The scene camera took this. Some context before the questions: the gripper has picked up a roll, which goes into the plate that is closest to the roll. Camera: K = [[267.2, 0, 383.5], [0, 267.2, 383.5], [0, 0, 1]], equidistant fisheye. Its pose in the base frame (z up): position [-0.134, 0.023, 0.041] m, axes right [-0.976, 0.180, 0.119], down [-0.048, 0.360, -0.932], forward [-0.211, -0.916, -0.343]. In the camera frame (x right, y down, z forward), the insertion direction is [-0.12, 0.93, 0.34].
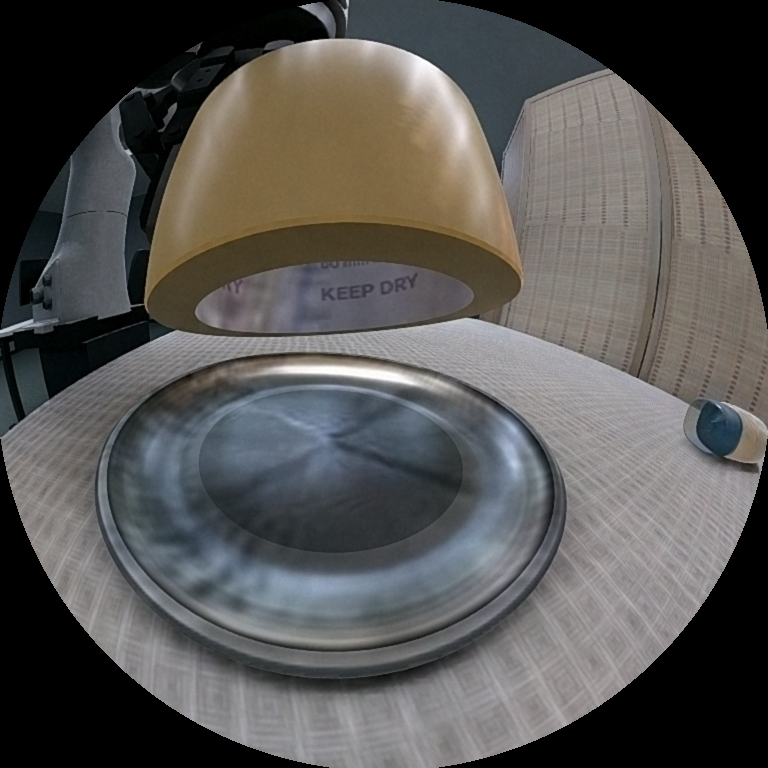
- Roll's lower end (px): (335, 313)
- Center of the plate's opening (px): (332, 408)
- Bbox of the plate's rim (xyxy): [106, 352, 553, 644]
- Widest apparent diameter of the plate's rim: 447 px
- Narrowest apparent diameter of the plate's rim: 291 px
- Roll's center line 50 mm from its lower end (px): (332, 172)
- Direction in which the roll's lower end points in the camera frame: [0.07, 1.00, 0.07]
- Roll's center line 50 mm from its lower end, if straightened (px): (357, 147)
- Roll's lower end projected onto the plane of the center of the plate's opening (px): (329, 406)
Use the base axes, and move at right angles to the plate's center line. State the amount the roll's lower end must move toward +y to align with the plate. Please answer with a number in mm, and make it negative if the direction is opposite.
0.8
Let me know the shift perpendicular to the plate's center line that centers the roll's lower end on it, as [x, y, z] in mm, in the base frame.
[-1.2, 0.8, 0.0]
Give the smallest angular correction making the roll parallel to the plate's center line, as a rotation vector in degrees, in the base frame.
[-18, -7, 0]
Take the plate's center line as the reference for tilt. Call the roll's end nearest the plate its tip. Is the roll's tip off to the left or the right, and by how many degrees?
The right, 8°
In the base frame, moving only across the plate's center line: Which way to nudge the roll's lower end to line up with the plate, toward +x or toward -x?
-x
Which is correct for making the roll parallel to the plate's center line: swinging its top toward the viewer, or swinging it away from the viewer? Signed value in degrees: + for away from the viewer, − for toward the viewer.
-18
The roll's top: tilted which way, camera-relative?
Away from the camera.
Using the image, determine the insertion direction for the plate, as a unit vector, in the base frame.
[0.00, 0.00, -1.00]
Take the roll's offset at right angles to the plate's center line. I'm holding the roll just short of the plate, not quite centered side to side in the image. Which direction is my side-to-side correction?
Rightward.
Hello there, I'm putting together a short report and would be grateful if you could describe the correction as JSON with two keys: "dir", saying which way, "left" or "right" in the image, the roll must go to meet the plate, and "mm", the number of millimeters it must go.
{"dir": "right", "mm": 1.2}
